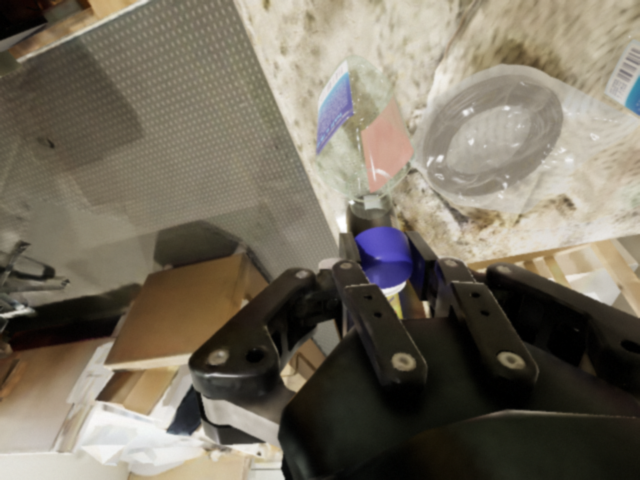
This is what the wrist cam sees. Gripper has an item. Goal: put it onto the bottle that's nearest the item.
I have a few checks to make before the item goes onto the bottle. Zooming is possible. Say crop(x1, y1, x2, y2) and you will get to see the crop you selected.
crop(310, 150, 470, 310)
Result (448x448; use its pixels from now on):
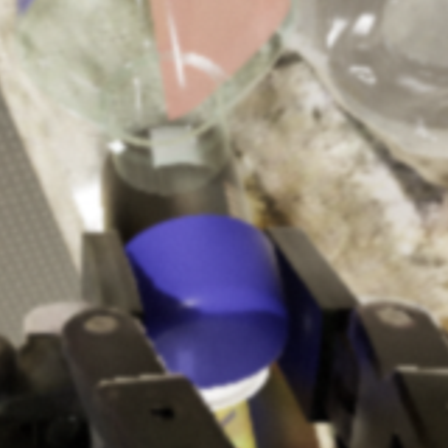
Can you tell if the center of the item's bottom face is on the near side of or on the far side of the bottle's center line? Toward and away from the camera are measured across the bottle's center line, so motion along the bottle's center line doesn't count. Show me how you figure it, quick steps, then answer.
Leading end at [192, 267], bottle at [171, 152]
Gap along the axis ≈ 32.3 mm
Pushed straight on, it lands at [175, 158]
Its miss has a component of 7.2 px to the far side
Scale that way ≈ 3.45 px/mm
Offset = 7.2 / 3.45 = 2.1 mm
Answer: far side
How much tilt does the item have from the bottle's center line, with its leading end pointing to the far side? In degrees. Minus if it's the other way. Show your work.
If it were straight, the item would be seen about 49° from end-on
It's seen about 52° from end-on
Its tail end leans 52 - 49 = 3° to the far side, so its leading end points to the near side
Answer: -3
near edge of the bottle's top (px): [164, 105]
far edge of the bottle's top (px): [178, 194]
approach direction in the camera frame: [0.02, -0.73, 0.68]
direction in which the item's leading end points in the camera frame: [-0.02, -0.76, 0.64]
